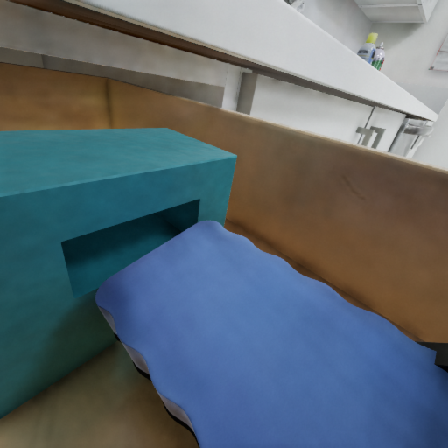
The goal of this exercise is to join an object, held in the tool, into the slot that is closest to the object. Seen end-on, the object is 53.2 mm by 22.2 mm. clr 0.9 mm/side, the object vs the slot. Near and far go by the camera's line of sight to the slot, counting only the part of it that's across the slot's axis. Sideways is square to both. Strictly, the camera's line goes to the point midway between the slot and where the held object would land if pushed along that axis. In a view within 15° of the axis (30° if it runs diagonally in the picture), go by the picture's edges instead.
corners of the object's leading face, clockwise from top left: (95, 283), (200, 218), (203, 254), (116, 319)
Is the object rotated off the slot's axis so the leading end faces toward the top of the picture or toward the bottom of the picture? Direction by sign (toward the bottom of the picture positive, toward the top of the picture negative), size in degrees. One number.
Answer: +1
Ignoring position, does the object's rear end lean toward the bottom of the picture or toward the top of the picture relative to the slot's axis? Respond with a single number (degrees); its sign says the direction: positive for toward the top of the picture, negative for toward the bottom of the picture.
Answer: +1
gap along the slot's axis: 7.5 mm
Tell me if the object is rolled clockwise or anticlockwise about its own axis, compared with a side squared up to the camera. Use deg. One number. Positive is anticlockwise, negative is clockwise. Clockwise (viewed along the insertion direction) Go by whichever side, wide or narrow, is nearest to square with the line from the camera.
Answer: -21
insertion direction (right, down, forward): [-0.74, -0.45, 0.50]
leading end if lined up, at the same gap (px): (157, 251)
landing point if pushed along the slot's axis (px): (150, 256)
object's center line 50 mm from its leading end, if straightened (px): (263, 359)
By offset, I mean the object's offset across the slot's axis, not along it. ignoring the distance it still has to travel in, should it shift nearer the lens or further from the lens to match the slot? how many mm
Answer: nearer the lens, 8.0 mm
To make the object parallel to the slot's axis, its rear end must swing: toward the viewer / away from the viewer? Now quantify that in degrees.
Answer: away, 1°
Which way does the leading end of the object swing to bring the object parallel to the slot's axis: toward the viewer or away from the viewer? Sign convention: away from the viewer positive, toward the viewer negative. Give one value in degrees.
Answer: -1
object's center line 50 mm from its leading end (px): (264, 357)
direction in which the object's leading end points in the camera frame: [-0.74, -0.43, 0.52]
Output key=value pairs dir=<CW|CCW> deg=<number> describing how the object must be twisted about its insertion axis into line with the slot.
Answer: dir=CW deg=11
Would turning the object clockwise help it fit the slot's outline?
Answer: Yes.
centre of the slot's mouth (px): (146, 241)
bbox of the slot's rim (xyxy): [59, 198, 200, 299]
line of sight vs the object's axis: 52°
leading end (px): (160, 266)
